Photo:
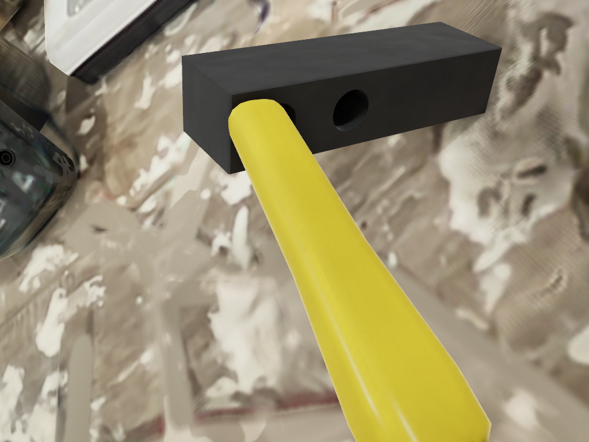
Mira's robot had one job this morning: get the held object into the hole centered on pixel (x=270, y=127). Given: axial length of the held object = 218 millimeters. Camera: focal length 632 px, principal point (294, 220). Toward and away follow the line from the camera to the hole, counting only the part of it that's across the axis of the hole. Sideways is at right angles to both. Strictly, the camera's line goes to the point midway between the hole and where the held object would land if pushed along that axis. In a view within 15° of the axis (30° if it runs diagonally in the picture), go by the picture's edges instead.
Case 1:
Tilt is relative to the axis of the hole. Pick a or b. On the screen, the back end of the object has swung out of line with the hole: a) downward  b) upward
a

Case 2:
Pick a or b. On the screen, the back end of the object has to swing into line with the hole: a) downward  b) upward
b

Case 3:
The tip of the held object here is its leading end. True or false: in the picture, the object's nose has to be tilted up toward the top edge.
False

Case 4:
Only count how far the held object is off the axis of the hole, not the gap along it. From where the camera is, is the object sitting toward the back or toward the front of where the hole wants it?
front

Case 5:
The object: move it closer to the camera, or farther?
Farther

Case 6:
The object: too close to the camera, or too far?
Too close
